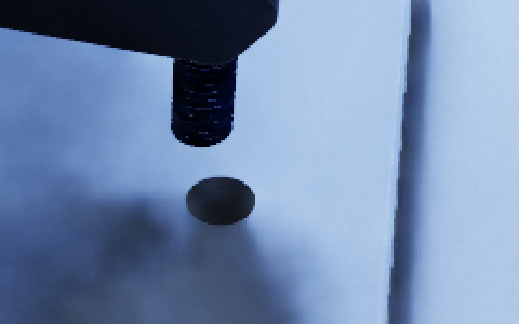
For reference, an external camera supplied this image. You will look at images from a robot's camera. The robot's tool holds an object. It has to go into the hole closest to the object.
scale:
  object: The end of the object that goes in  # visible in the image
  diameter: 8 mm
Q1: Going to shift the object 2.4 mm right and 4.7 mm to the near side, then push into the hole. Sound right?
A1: No. Tilt the object's rear end 2.8° left, pivoting on its lower end. Then make that move, and push it straight in.
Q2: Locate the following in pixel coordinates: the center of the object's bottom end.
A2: (201, 128)
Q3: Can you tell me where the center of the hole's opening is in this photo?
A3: (220, 200)
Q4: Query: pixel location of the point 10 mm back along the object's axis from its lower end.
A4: (204, 68)
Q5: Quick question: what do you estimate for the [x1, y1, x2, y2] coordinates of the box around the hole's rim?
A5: [186, 176, 254, 224]
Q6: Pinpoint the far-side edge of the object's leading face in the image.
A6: (201, 107)
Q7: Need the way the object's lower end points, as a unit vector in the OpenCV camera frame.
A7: [-0.01, 0.72, 0.69]
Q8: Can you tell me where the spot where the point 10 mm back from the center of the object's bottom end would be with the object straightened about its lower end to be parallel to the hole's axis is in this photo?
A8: (200, 68)
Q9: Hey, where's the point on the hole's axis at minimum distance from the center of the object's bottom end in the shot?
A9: (220, 152)
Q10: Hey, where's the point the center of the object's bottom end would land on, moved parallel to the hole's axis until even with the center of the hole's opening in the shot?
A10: (202, 175)
